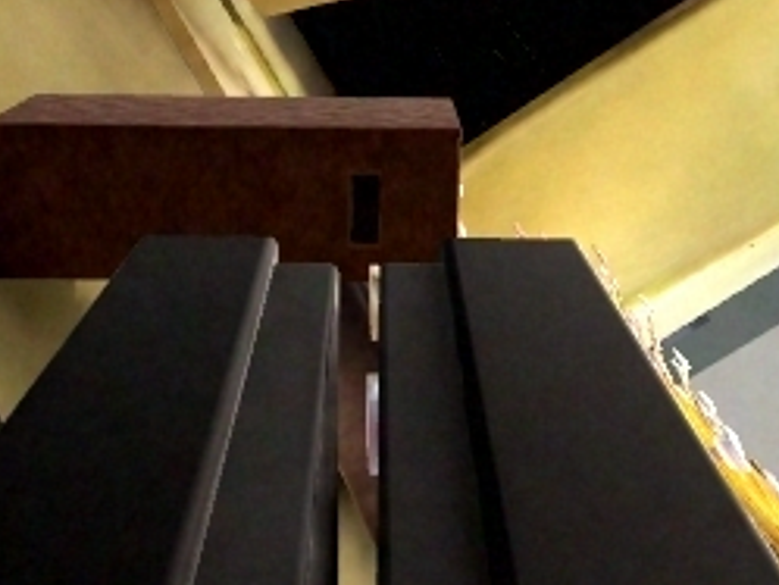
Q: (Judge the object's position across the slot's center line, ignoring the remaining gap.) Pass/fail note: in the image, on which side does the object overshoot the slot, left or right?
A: Right
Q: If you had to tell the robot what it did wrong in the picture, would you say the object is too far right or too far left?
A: I'd say it's too far right.
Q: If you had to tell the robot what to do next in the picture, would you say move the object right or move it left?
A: I'd say move it left.
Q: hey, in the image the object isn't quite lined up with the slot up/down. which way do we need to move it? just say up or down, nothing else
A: up
